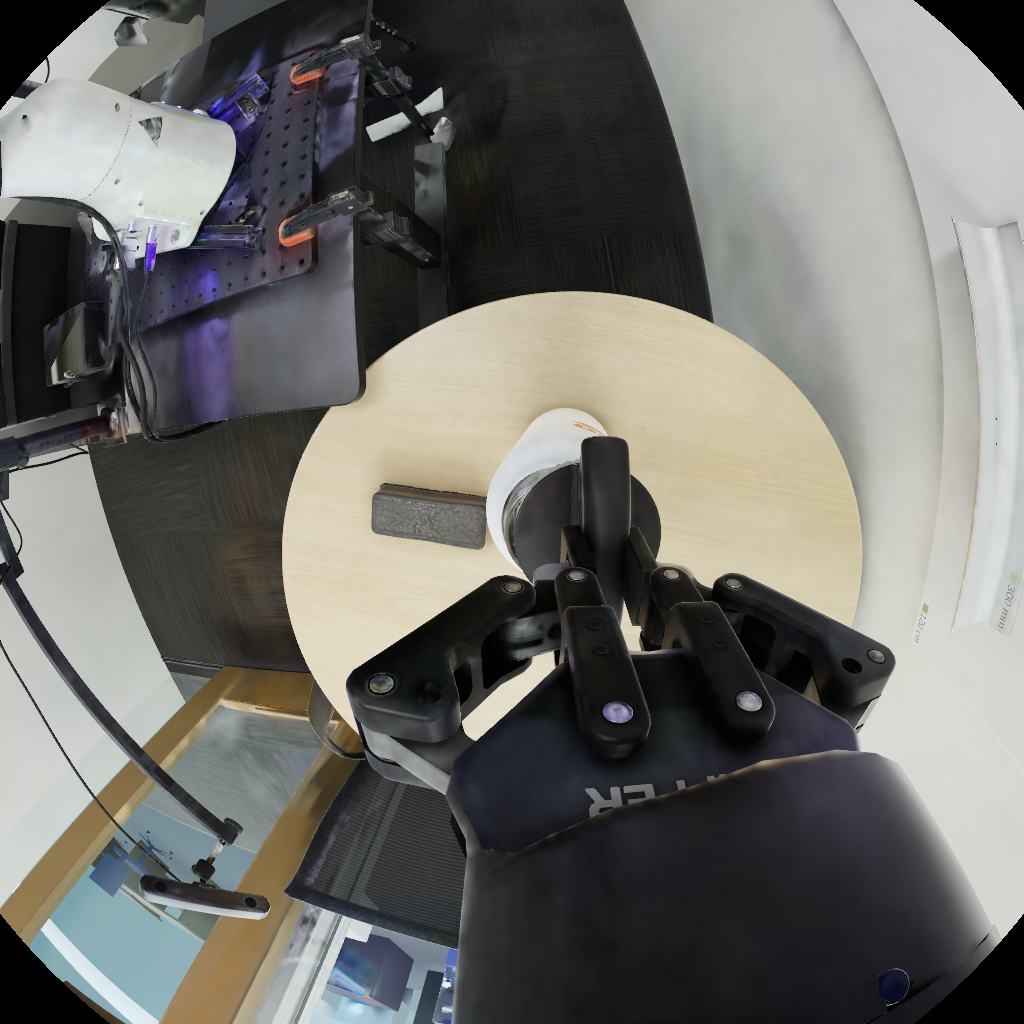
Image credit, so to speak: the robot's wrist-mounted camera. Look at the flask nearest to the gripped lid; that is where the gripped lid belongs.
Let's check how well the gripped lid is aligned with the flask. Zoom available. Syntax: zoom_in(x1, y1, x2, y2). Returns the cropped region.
zoom_in(430, 370, 700, 640)
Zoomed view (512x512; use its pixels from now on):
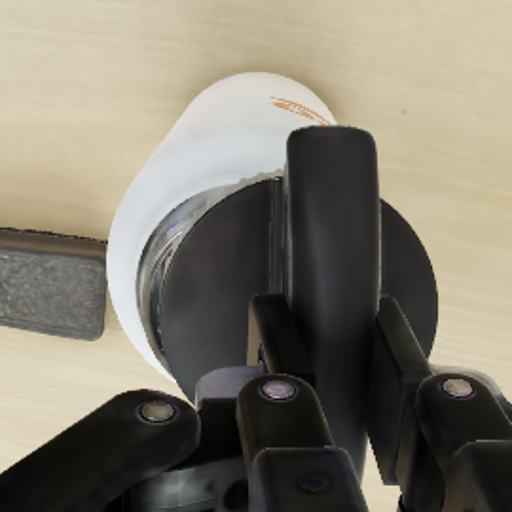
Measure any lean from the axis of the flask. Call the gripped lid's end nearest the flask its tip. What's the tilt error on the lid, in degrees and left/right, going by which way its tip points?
5° left
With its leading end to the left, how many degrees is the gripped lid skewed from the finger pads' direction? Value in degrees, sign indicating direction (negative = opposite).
-1
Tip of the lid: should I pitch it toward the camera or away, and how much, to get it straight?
Toward, 7°
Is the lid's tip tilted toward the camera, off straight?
No.
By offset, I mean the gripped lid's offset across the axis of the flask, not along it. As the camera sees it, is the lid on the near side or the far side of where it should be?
the near side
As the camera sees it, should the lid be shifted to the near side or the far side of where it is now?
the far side
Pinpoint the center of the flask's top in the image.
(246, 312)
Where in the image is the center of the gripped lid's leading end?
(291, 299)
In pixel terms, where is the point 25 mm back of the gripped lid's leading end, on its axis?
(304, 323)
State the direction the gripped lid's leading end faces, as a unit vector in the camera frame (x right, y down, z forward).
[0.03, -0.19, 0.98]
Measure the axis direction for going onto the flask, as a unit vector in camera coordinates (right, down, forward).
[0.13, -0.31, 0.94]
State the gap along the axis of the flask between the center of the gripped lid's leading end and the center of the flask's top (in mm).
6.0
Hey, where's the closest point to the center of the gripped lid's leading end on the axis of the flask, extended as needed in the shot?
(246, 320)
